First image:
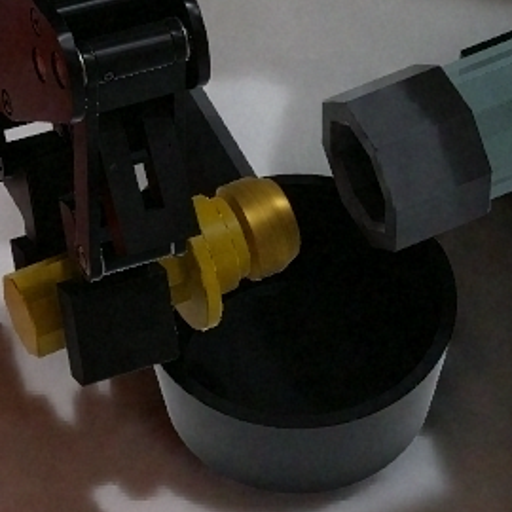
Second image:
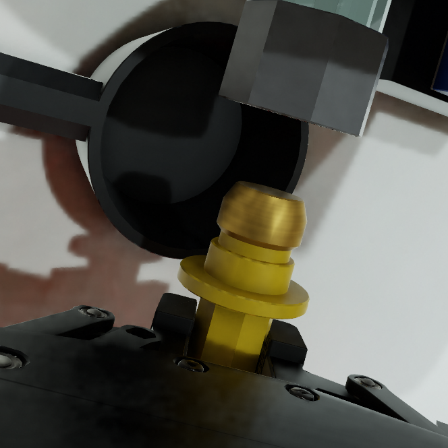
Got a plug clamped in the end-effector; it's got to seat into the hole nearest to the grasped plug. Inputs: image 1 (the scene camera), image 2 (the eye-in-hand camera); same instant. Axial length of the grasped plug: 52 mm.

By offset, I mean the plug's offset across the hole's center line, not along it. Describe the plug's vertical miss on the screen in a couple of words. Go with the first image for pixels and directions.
Too far down
